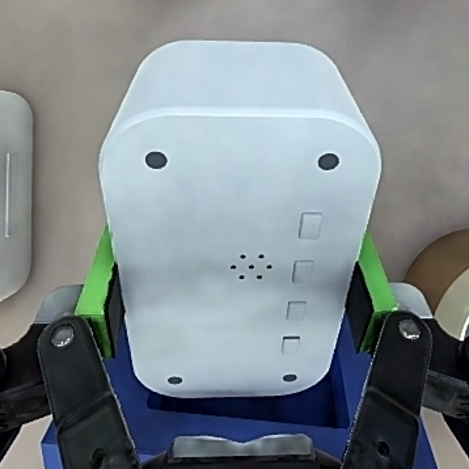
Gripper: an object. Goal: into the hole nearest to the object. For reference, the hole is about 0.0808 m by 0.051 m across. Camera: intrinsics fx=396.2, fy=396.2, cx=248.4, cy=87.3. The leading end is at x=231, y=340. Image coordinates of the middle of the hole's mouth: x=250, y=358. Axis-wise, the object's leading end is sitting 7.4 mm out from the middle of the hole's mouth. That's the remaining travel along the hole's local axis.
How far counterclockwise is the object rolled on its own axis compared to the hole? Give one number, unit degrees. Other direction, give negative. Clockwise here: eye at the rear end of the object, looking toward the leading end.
+7

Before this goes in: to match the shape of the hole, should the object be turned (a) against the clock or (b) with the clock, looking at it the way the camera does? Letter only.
b

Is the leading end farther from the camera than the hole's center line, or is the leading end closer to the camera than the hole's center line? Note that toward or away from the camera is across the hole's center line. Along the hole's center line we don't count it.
Farther

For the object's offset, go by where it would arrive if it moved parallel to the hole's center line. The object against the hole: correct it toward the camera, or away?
toward the camera
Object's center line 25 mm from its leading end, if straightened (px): x=233, y=295

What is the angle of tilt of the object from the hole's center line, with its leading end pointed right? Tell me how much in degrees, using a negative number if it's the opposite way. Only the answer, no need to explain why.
-1
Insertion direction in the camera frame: [-0.04, 0.96, 0.28]

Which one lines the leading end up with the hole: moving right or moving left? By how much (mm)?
8.8 mm right

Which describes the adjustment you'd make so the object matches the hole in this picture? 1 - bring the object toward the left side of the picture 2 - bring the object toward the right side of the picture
2
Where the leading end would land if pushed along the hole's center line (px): x=231, y=353
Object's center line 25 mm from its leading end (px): x=233, y=306

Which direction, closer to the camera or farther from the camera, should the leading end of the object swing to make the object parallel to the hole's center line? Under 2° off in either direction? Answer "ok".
Closer

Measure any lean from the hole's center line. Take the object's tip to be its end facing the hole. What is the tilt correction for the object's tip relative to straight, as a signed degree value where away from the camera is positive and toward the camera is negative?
-12°

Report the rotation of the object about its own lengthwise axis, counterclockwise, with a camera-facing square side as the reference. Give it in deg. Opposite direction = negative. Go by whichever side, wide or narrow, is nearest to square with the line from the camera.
+3
